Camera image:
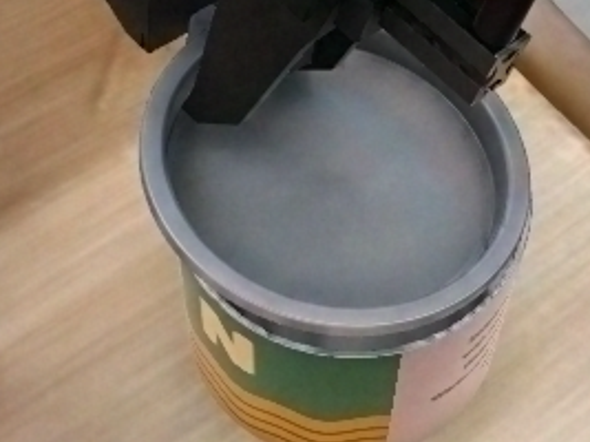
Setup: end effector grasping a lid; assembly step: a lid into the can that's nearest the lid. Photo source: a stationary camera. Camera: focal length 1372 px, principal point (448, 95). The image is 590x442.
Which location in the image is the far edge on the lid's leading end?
(340, 51)

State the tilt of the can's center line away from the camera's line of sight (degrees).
30.8

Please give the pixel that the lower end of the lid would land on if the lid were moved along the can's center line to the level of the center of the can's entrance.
(330, 203)

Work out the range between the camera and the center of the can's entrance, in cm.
24.7 cm

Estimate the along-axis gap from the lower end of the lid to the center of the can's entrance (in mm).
8

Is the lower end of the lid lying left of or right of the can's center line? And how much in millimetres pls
4 mm left

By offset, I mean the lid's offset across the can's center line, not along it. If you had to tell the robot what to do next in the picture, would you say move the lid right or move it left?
I'd say move it right.

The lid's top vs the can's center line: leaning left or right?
right

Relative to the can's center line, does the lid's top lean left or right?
right

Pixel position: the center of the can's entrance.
(354, 190)

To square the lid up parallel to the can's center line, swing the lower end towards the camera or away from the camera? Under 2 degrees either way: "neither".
away

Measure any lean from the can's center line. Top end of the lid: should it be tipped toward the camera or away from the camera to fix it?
toward

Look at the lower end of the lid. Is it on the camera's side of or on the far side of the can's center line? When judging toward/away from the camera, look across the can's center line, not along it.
camera's side

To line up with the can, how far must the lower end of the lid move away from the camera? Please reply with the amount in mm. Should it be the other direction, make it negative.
3

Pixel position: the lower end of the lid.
(332, 180)

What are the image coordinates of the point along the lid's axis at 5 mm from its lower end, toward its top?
(337, 163)
